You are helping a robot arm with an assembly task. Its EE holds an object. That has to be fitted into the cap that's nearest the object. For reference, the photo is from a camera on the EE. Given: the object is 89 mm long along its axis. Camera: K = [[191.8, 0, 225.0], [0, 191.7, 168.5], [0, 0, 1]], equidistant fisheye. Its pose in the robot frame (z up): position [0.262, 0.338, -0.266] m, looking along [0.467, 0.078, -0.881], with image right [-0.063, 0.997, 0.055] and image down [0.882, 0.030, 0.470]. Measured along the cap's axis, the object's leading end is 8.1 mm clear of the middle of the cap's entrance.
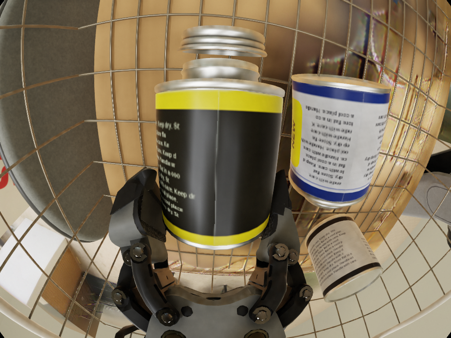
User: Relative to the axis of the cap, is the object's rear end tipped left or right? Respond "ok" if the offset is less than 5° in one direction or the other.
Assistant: ok
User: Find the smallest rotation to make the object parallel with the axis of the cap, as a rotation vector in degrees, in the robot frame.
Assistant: [0, 12, -1]
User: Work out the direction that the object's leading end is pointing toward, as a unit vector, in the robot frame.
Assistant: [-0.99, -0.01, -0.16]
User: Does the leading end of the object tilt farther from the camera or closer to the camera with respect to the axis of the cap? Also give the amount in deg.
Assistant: 12° farther
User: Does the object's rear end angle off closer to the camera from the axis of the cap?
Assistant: yes
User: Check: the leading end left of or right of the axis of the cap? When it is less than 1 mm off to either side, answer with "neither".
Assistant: neither
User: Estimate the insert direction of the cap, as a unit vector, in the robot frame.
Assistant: [-1.00, 0.00, 0.05]
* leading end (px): [220, 66]
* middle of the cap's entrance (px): [222, 52]
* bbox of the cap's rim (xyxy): [182, 49, 262, 56]
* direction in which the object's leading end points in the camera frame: [0.04, -0.95, -0.32]
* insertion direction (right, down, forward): [0.07, -0.86, -0.51]
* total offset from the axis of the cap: 5 mm
